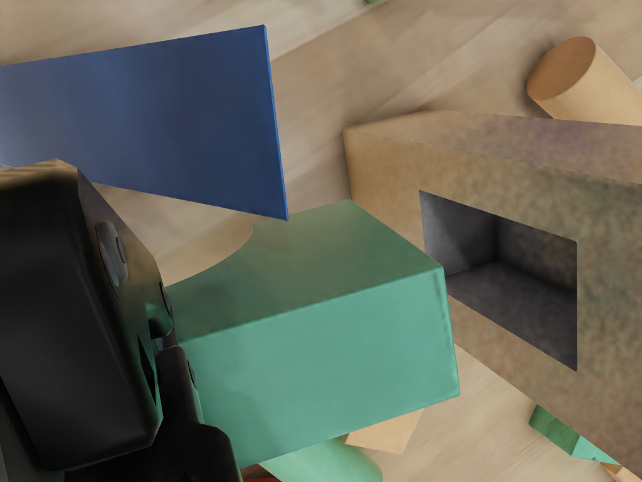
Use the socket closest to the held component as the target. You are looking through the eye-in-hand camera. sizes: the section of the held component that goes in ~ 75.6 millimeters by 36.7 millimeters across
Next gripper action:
Swing the held component's tail end 7 degrees nearer to the camera, pivoting on its leading end. Shift the held component 4.5 mm toward the bottom of the picture and 4.5 mm further from the camera. Then push it straight in.

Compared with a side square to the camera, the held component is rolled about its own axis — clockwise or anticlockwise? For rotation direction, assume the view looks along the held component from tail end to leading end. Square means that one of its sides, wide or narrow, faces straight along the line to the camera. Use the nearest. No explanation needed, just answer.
clockwise

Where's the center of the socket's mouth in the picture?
[485, 266]

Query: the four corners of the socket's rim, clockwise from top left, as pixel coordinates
[418, 189], [576, 241], [577, 372], [428, 282]

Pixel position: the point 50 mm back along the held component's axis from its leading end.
[238, 325]

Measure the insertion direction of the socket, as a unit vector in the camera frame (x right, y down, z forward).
[0.92, -0.26, 0.30]

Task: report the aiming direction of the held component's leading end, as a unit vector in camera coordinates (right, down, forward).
[0.95, -0.26, 0.17]

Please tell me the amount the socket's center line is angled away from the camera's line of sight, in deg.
58 degrees

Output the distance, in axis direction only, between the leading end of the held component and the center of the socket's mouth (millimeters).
33.7 mm

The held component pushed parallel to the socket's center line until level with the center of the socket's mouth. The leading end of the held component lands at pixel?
[488, 251]
